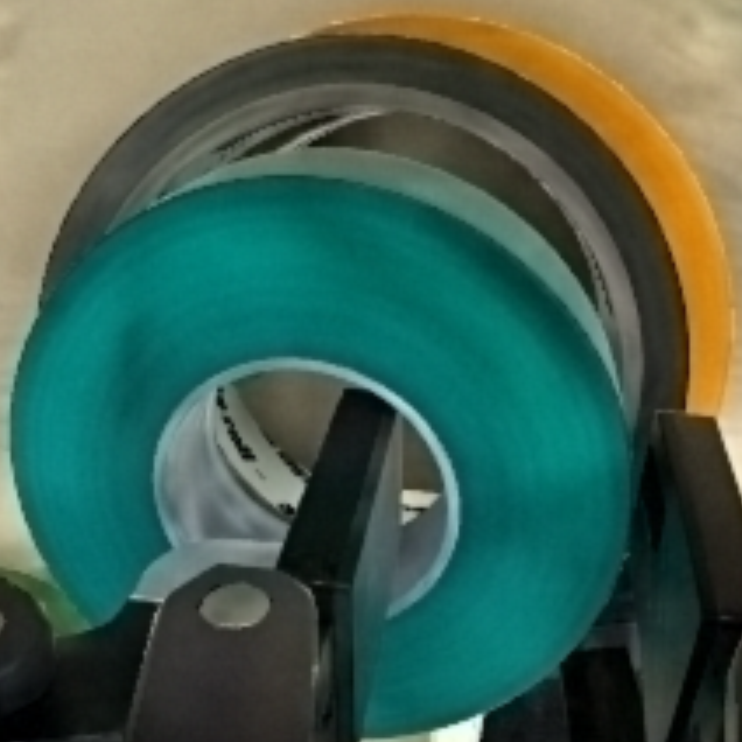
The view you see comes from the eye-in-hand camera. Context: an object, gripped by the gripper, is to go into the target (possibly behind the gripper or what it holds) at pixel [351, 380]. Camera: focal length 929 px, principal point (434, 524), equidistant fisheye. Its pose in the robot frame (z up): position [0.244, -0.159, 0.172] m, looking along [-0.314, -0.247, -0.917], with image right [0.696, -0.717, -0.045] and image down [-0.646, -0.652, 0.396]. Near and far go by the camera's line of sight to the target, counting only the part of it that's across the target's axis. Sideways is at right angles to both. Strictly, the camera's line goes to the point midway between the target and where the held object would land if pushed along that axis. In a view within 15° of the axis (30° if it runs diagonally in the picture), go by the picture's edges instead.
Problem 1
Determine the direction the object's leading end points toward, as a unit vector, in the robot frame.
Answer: [0.13, 0.06, -0.99]
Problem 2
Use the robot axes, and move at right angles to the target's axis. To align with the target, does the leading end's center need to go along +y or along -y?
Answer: +y
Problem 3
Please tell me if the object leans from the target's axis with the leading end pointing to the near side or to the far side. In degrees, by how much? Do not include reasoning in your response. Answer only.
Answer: near side, 8.3 degrees
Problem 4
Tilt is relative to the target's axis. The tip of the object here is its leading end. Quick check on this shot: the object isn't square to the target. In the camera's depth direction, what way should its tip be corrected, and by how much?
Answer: Away from the camera, 8.3°
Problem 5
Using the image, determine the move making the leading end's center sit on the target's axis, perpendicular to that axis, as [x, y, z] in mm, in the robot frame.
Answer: [3.3, 1.9, 0.0]
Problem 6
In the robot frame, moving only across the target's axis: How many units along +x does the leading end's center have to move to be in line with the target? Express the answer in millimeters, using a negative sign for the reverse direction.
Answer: 3
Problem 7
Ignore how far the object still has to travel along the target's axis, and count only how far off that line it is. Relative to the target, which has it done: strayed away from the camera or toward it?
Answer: away
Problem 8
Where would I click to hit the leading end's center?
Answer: (334, 429)
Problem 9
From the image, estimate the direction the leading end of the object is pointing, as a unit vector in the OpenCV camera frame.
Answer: [0.09, -0.52, 0.85]
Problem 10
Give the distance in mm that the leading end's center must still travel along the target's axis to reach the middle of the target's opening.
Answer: 11 mm
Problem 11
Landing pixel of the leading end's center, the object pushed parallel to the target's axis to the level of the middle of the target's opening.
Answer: (346, 405)
